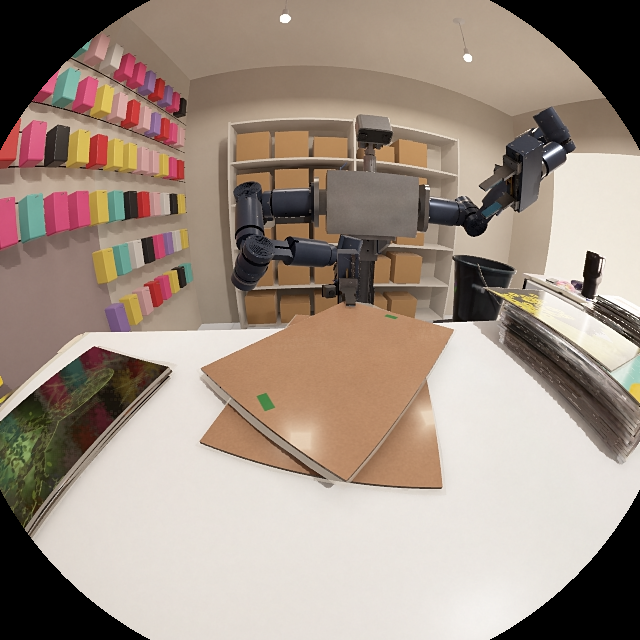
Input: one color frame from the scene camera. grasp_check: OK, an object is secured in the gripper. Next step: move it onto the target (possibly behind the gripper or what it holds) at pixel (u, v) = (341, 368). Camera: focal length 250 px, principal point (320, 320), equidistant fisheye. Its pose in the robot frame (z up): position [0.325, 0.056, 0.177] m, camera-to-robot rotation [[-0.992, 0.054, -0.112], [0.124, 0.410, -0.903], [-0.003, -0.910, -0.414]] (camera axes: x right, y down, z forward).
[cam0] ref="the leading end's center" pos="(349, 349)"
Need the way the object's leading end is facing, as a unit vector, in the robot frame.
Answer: [-0.01, 0.01, -1.00]
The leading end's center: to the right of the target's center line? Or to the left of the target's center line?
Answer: Right
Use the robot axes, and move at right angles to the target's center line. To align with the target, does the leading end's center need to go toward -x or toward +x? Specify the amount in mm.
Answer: 13 mm +x
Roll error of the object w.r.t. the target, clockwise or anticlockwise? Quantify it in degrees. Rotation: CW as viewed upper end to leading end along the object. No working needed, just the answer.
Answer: 27° clockwise
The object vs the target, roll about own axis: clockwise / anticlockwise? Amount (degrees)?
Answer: 27° clockwise
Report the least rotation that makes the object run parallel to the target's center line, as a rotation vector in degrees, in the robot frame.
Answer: [-1, -1, 0]
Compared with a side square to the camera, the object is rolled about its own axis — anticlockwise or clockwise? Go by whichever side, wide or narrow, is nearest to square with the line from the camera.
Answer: Clockwise
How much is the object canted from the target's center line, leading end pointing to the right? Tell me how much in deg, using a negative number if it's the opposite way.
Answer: 1
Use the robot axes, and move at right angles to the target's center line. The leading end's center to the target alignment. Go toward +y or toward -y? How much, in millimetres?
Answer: 22 mm +y
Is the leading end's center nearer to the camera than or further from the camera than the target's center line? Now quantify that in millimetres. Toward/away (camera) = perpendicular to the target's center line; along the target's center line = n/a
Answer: 25 mm further
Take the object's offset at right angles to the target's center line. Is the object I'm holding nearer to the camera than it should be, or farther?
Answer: It's farther than it should be.
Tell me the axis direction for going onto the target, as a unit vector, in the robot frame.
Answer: [0.00, 0.00, -1.00]
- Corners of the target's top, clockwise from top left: (296, 314), (414, 325), (443, 487), (198, 441)
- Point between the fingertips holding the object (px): (350, 307)
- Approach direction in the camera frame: [0.00, 0.91, 0.41]
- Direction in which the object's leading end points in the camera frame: [0.02, 0.91, 0.40]
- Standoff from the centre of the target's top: 12 mm
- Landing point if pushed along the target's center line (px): (348, 357)
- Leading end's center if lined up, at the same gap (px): (342, 360)
